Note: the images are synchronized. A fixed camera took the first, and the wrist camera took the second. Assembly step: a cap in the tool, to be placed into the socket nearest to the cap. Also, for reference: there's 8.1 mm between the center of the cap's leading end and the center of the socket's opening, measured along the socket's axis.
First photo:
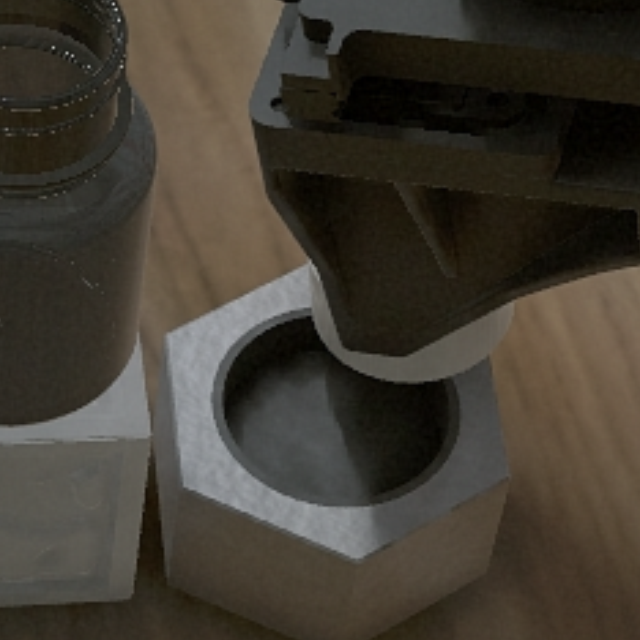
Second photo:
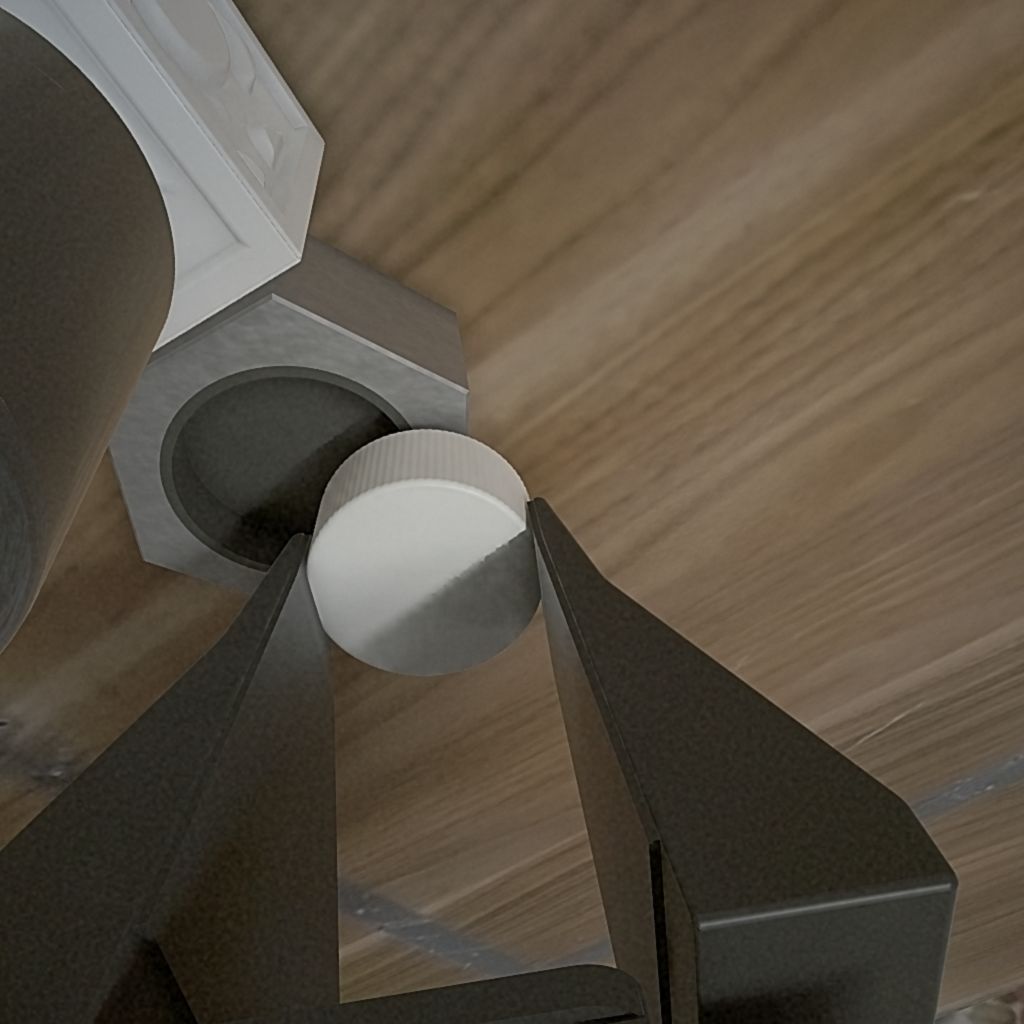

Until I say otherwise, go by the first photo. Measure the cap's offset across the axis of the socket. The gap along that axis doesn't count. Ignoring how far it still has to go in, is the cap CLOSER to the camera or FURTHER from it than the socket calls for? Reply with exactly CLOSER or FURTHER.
FURTHER
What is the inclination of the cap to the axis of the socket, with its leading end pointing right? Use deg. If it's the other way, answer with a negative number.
9
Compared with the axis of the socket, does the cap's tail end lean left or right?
left
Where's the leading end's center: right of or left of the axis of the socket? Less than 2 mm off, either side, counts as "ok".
right
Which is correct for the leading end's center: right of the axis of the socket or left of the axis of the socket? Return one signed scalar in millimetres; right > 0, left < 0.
10.2
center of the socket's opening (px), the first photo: [336, 405]
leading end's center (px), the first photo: [413, 303]
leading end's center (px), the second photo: [427, 526]
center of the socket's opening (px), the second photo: [298, 481]
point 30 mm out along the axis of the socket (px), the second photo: [281, 602]
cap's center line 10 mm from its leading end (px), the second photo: [426, 557]
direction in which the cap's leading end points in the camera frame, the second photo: [-0.08, -0.49, 0.87]
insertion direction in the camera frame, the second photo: [-0.13, -0.62, 0.77]
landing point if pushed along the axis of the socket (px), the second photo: [425, 498]
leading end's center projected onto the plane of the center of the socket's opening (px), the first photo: [408, 329]
